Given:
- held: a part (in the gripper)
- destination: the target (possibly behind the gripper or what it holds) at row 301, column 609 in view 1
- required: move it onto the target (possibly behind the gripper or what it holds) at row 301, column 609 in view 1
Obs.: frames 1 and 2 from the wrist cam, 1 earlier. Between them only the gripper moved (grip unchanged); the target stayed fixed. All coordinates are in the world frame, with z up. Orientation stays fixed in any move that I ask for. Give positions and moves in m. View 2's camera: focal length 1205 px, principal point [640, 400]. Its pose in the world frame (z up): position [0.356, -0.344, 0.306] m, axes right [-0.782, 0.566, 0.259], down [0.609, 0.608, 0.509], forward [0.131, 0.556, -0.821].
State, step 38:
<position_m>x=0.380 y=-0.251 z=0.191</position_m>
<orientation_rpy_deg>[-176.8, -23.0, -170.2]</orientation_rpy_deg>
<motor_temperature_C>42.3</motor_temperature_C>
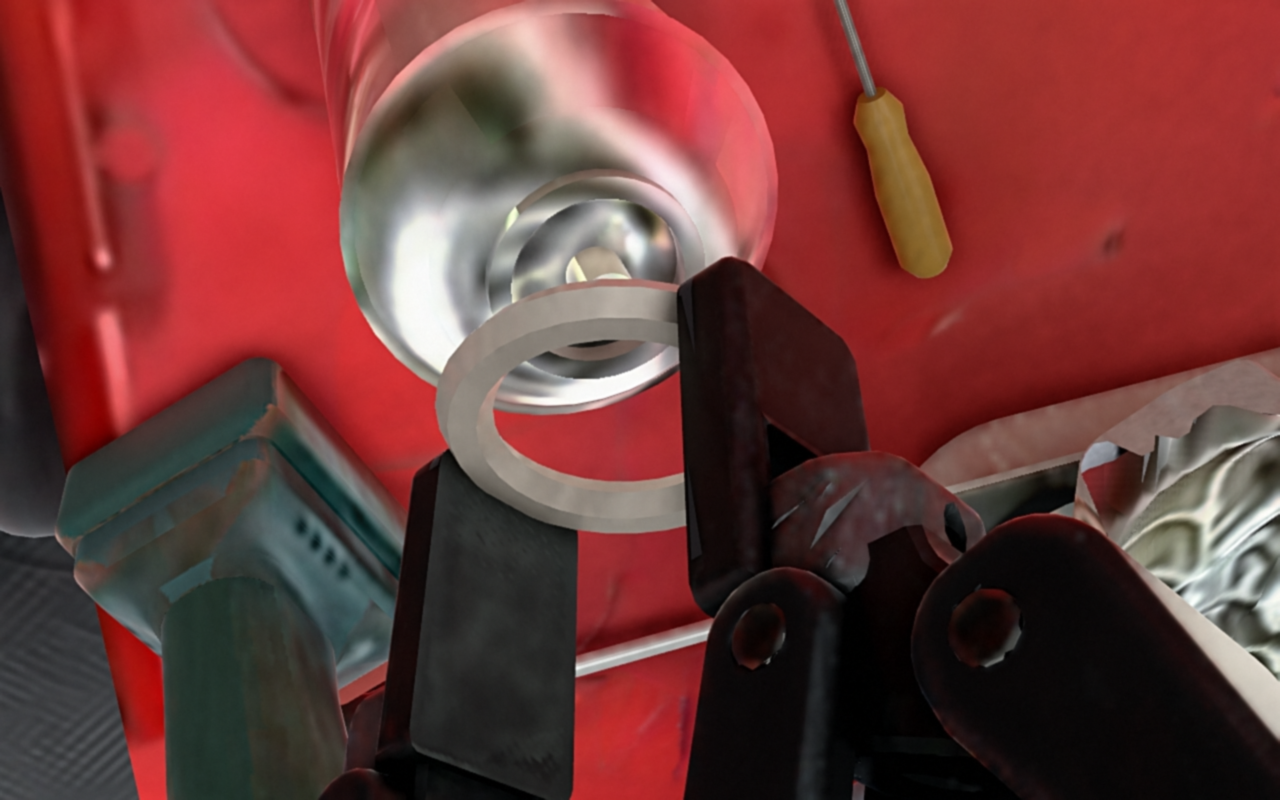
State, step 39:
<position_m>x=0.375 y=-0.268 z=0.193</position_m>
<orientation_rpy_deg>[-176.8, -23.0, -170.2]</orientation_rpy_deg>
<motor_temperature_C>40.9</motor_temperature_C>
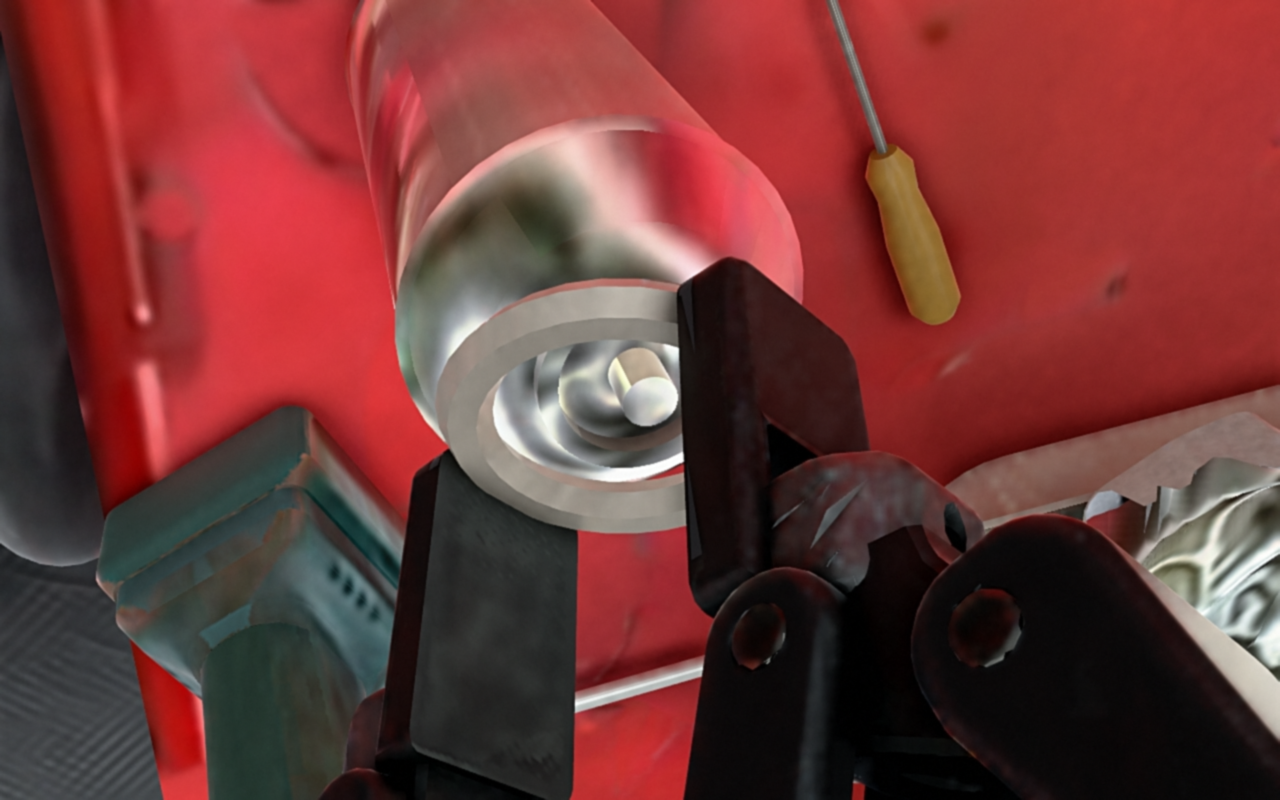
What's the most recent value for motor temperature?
40.9 C

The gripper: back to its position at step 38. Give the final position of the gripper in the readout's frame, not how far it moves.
x=0.380 y=-0.251 z=0.191
